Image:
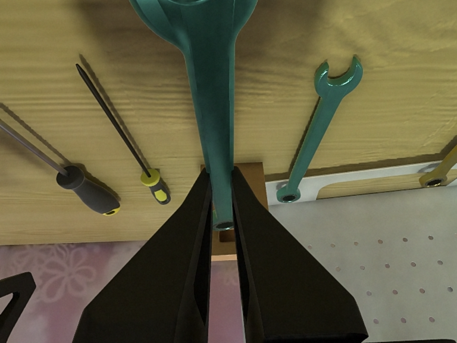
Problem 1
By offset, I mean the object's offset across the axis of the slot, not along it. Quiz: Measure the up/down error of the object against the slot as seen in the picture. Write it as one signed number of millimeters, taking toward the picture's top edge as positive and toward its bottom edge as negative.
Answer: +4 mm

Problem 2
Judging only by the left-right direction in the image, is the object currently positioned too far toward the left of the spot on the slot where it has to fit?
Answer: Yes

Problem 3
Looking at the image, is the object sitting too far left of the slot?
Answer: Yes

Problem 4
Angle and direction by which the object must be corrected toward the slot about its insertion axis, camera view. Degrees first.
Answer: 8° clockwise

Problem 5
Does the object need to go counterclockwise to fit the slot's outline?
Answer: No

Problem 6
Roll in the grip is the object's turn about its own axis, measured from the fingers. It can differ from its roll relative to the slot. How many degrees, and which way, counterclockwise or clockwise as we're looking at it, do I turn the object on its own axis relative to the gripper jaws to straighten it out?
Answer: 8 degrees clockwise

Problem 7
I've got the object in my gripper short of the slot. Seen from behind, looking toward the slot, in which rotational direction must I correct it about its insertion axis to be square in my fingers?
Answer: Clockwise

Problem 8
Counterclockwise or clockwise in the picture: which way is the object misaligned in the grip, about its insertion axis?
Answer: counterclockwise
